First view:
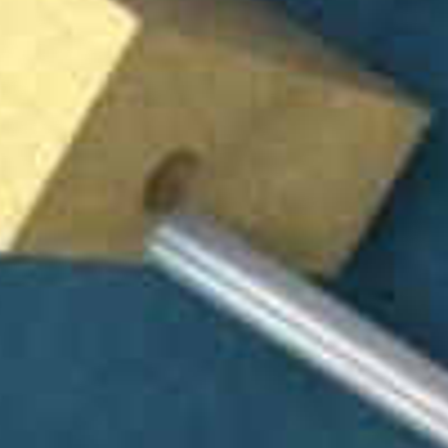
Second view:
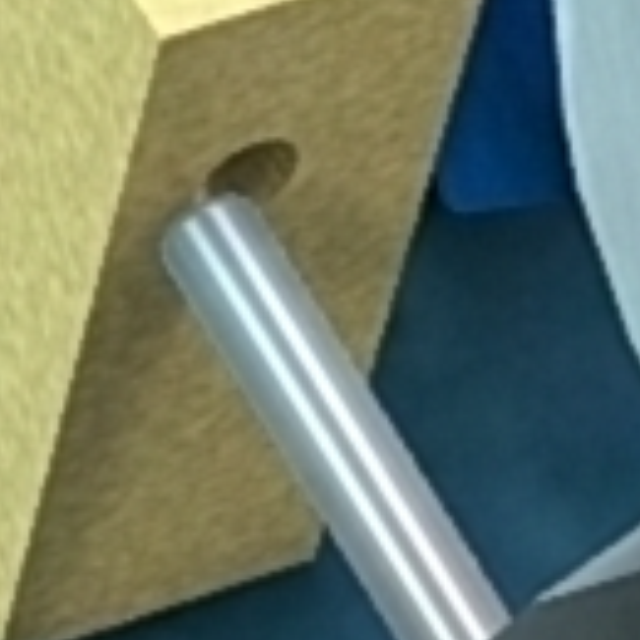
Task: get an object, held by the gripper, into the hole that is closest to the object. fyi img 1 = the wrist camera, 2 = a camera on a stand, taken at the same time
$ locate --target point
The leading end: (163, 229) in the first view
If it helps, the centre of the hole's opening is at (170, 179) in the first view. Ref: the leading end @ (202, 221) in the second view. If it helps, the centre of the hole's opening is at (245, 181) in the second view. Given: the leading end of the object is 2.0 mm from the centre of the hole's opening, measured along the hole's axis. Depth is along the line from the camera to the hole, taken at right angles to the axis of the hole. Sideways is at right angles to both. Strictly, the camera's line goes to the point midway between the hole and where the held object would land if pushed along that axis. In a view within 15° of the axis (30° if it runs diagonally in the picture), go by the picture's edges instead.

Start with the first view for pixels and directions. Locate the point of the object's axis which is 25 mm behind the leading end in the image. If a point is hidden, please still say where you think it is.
(400, 380)
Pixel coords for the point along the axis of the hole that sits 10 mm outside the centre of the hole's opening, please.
(262, 239)
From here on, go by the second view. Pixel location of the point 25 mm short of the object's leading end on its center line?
(418, 571)
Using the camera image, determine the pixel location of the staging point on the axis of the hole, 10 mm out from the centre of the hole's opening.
(334, 311)
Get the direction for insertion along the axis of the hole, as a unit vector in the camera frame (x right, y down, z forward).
[-0.44, -0.72, 0.54]
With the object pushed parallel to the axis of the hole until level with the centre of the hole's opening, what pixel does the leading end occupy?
(184, 195)
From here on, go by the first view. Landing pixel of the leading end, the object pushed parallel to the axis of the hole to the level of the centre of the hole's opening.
(145, 217)
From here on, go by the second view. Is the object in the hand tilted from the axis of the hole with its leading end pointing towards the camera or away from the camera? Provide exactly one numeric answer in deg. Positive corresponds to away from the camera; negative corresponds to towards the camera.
-2
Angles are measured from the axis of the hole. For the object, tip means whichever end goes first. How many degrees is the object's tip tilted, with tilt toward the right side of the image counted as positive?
2°
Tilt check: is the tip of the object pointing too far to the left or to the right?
right
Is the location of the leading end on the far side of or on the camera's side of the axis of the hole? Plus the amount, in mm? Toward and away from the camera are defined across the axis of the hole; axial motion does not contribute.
camera's side, 2.4 mm
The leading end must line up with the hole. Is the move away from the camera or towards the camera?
away
